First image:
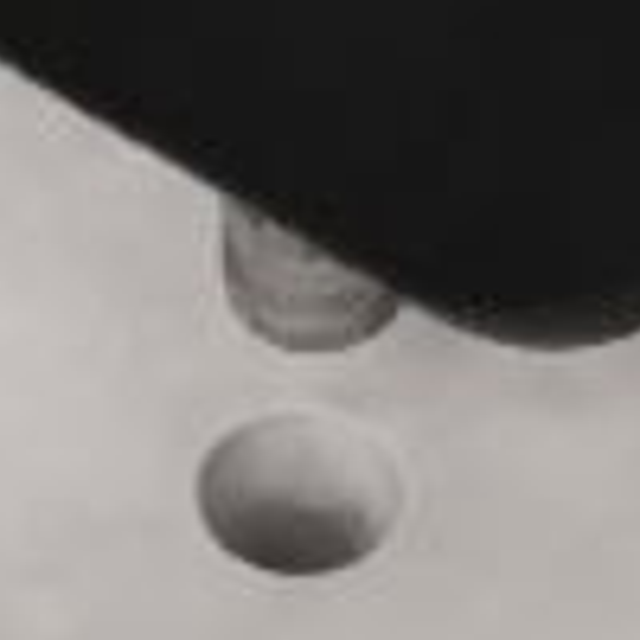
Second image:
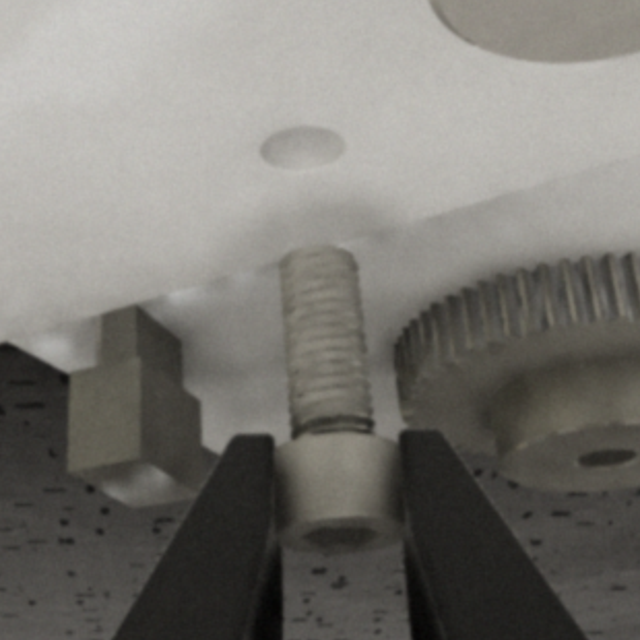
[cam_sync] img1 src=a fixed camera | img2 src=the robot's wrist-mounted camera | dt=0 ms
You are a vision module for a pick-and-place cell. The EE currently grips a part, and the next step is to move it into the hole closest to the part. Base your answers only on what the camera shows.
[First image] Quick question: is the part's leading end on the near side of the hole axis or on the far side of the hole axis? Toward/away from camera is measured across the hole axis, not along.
far side

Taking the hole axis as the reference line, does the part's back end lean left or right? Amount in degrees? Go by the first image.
0°

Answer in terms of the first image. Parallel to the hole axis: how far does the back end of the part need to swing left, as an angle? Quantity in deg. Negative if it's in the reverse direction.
0
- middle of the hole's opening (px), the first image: (300, 489)
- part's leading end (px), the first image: (315, 279)
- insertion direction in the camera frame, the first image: [0.01, 0.62, 0.79]
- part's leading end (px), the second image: (318, 263)
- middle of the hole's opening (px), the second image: (303, 150)
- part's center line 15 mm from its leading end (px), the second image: (330, 400)
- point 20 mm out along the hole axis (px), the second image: (316, 321)
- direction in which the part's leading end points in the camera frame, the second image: [-0.02, -0.86, 0.51]
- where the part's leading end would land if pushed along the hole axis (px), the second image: (309, 159)
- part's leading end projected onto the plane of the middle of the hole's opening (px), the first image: (314, 454)
